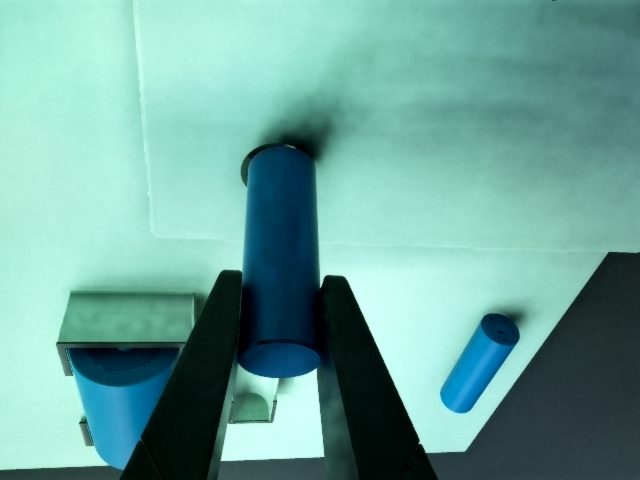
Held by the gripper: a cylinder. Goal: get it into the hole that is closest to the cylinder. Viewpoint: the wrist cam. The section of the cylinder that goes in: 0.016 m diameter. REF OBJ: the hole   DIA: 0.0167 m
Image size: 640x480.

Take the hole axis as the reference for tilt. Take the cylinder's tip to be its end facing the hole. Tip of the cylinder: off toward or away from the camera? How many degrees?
Toward, 8°
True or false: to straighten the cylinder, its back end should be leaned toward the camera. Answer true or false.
true
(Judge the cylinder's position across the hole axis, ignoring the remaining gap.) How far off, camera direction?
3 mm too close to the camera.
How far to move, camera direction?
3 mm away from the camera.
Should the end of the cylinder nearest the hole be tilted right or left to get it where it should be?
left
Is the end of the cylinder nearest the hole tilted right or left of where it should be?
right
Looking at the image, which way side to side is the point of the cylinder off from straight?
Right
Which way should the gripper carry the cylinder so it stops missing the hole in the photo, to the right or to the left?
It should carry it to the left.
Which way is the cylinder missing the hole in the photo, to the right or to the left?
It's missing it to the right.
